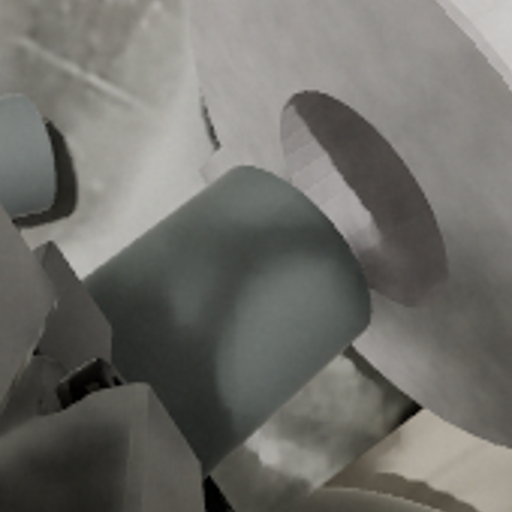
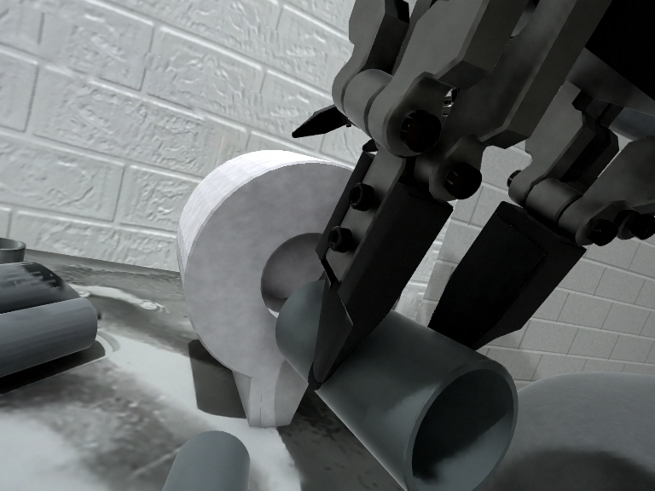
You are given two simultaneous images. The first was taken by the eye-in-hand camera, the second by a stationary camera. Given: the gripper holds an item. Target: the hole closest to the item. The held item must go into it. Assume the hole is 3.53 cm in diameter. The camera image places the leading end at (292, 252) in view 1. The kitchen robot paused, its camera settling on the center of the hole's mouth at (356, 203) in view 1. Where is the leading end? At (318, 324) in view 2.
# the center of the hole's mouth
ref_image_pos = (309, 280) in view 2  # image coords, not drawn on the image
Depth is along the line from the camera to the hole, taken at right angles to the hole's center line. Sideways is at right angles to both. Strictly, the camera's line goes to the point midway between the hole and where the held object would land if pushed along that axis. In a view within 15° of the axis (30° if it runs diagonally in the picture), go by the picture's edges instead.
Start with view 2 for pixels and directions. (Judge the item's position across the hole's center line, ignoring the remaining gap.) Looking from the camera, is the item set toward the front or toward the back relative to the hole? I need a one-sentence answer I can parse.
It is set toward the back.

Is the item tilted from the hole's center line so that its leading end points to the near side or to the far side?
Far side

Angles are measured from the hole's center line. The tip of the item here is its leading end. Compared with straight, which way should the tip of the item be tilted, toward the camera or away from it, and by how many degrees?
Toward the camera, 2.1°

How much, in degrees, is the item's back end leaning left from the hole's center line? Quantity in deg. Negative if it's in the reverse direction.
-8.1

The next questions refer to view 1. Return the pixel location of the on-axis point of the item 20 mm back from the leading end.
(198, 331)

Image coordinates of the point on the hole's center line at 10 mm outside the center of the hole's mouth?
(301, 240)

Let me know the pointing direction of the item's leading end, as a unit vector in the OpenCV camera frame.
[0.73, -0.58, 0.37]

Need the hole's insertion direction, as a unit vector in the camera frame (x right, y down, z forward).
[0.81, -0.53, 0.26]

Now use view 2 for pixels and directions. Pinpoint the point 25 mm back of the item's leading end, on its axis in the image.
(355, 352)

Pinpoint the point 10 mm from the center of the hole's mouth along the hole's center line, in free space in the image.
(319, 290)

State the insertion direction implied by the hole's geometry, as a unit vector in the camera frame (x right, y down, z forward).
[-0.39, -0.28, 0.88]

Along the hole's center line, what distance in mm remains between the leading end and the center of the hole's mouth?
7.0 mm

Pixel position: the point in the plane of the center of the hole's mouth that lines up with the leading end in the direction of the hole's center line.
(311, 315)

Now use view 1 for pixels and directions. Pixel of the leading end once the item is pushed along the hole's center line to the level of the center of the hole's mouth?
(327, 229)
